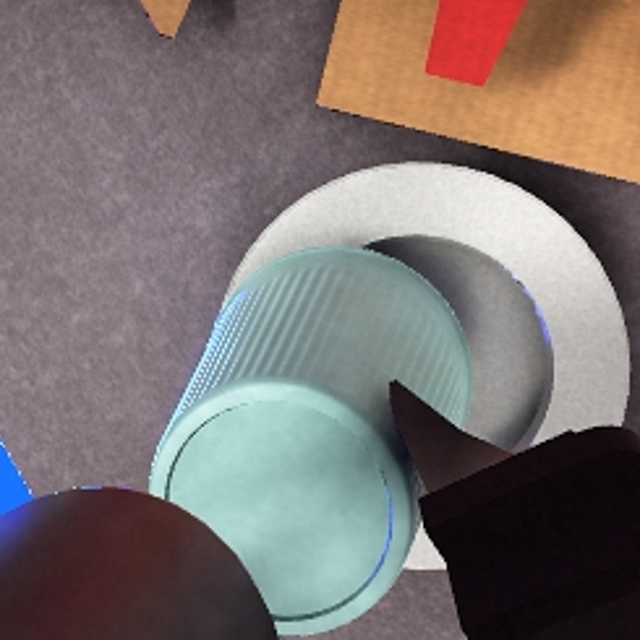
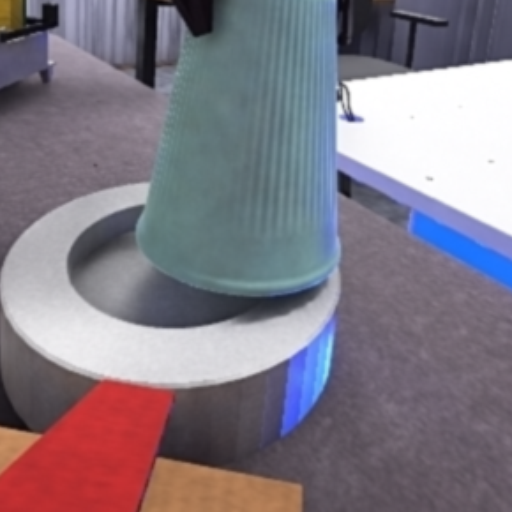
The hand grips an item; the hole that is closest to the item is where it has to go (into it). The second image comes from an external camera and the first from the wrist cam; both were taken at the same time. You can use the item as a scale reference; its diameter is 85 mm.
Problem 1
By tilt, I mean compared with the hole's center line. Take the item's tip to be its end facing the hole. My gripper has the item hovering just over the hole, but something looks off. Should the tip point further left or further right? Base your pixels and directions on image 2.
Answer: Further right.

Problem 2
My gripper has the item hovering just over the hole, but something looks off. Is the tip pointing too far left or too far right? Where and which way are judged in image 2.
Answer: Too far left.

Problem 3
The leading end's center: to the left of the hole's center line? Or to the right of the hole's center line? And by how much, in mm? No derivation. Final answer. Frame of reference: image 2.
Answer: Right, 24.6 mm

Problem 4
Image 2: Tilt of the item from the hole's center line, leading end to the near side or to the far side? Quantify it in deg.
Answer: Near side, 4°

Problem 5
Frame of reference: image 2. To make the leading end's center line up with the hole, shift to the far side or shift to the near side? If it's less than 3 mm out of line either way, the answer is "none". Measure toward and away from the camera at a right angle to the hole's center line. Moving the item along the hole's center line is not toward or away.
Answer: Near side

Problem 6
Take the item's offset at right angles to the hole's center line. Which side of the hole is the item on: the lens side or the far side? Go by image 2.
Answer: the far side
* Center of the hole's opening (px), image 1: [415, 369]
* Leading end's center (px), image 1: [336, 376]
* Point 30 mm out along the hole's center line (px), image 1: [416, 387]
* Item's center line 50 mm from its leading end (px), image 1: [315, 425]
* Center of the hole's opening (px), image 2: [177, 252]
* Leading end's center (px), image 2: [238, 237]
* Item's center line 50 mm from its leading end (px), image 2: [251, 121]
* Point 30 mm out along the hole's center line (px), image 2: [181, 185]
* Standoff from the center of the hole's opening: 6.0 mm
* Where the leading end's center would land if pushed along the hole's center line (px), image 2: [237, 249]
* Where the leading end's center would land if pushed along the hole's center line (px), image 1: [338, 373]

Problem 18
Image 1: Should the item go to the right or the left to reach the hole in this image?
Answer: The right

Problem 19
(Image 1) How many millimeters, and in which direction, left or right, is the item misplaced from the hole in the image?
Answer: 24.9 mm, left

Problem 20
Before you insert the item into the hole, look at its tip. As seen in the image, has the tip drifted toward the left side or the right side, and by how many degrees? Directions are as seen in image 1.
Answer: The right side, 2 degrees

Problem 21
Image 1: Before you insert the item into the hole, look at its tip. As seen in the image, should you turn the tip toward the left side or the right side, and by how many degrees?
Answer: The left side, 2 degrees
